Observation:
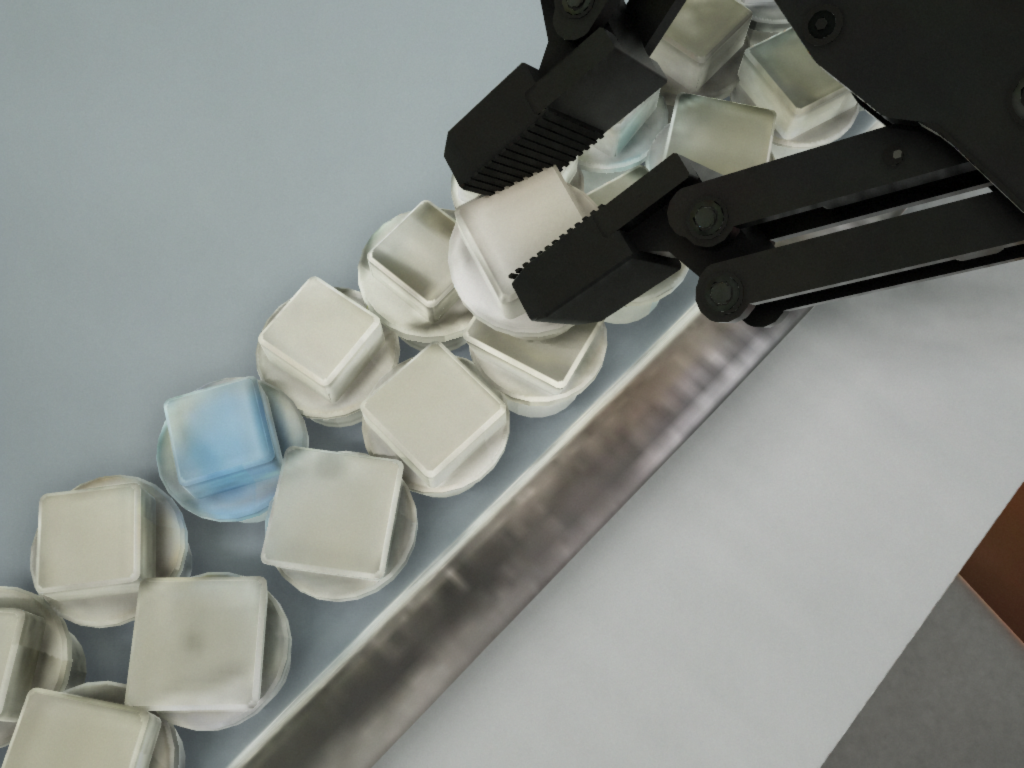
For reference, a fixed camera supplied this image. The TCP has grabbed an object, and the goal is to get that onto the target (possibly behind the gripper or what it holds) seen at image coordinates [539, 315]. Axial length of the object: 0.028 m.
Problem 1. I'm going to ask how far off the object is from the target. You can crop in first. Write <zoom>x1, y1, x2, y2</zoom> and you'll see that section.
<zoom>370, 110, 700, 440</zoom>
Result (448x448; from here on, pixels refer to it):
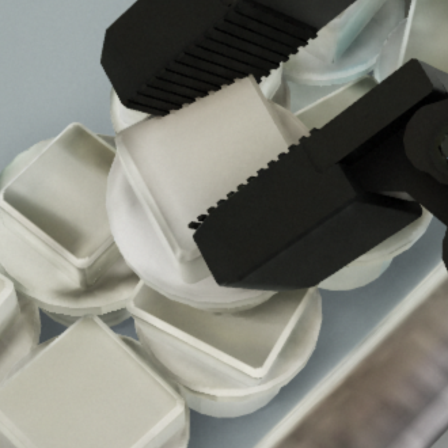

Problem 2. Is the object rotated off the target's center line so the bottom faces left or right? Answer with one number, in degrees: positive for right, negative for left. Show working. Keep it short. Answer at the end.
Bottom at (224, 244)
20 mm back along its center line: (217, 189)
If it were straight, that would be at (228, 165)
The difference has a component of 9.0 px left
At about 8.45 px/mm, that's 9.0 / 8.45 = 1.1 mm
Its rear end leans asin(1.1 / 20) = 3° that way, so its bottom points right
So: 3

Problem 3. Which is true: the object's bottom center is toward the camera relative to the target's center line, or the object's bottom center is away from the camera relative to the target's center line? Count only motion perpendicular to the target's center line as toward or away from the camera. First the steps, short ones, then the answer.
Bottom at (224, 244), target at (230, 279)
Gap along the axis ≈ 1.9 mm
Pushed straight on, it lands at (224, 251)
Its miss has a component of 27.6 px away from the camera
Scale that way ≈ 6.72 px/mm
Offset = 27.6 / 6.72 = 4.1 mm
So: away

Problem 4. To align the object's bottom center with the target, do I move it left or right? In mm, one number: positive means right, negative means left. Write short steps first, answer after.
Bottom at (224, 244), target at (230, 279)
Gap along the axis ≈ 1.9 mm
Pushed straight on, it lands at (224, 251)
Its miss has a component of 7.0 px left
Scale that way ≈ 7.52 px/mm
Offset = 7.0 / 7.52 = 0.9 mm
So: 0.9

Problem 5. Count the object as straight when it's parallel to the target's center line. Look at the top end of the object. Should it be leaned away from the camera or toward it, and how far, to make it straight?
Away from the camera, 9 degrees
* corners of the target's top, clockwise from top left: (199, 184), (337, 252), (262, 379), (121, 306)
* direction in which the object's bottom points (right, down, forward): [0.06, 0.23, 0.97]
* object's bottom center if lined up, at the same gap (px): (230, 272)
